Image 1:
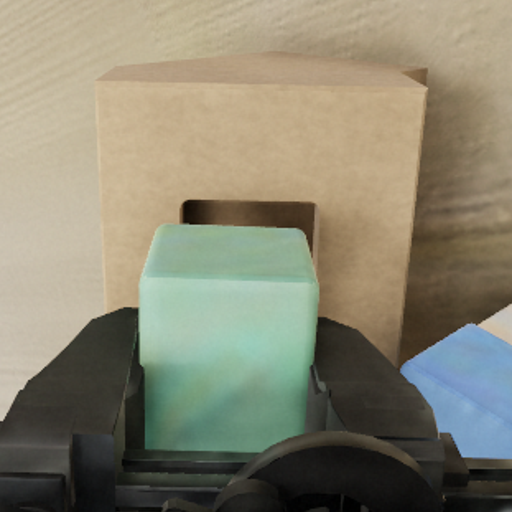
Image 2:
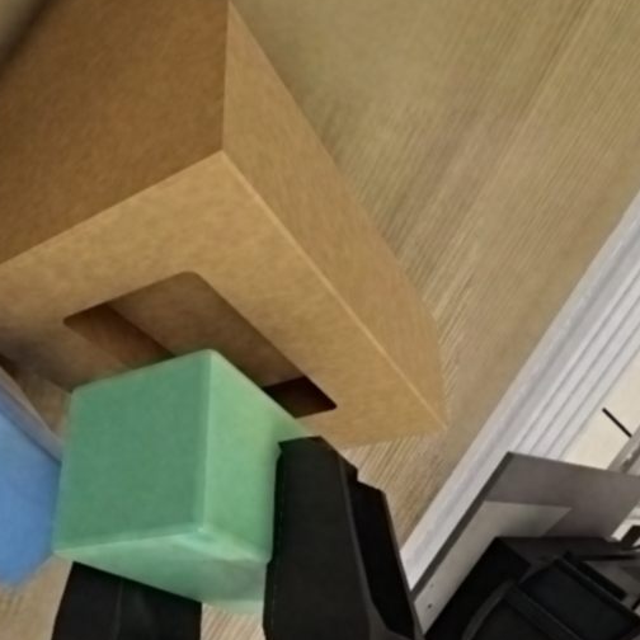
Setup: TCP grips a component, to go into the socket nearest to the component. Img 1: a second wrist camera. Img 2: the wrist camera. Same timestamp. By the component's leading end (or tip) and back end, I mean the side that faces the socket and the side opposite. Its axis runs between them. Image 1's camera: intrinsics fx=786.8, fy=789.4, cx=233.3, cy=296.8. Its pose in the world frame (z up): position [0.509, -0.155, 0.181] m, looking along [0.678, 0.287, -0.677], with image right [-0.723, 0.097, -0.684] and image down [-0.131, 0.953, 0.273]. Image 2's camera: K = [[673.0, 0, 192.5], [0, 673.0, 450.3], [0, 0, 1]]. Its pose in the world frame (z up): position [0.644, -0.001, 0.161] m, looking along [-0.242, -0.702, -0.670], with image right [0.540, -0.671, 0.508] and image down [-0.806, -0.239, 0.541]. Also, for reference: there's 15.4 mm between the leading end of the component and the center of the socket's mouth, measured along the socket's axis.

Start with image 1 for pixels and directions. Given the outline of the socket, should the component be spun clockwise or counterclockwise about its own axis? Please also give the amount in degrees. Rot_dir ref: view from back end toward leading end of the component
1° counterclockwise
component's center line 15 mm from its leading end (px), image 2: [226, 504]
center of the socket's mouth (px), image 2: [213, 368]
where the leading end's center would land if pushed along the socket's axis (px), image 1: [227, 329]
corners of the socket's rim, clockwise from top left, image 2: [58, 320], [189, 266], [340, 407], [228, 434]
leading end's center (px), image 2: [228, 431]
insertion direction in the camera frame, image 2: [0.05, -0.92, 0.39]
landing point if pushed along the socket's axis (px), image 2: [230, 362]
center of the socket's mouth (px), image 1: [246, 328]

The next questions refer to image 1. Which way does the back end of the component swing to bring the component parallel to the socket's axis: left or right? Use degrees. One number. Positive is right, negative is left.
0
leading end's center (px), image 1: [226, 359]
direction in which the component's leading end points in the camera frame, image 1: [0.01, -0.37, 0.93]
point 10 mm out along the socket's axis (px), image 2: [211, 411]
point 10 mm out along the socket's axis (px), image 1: [247, 347]
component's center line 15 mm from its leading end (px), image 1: [225, 395]
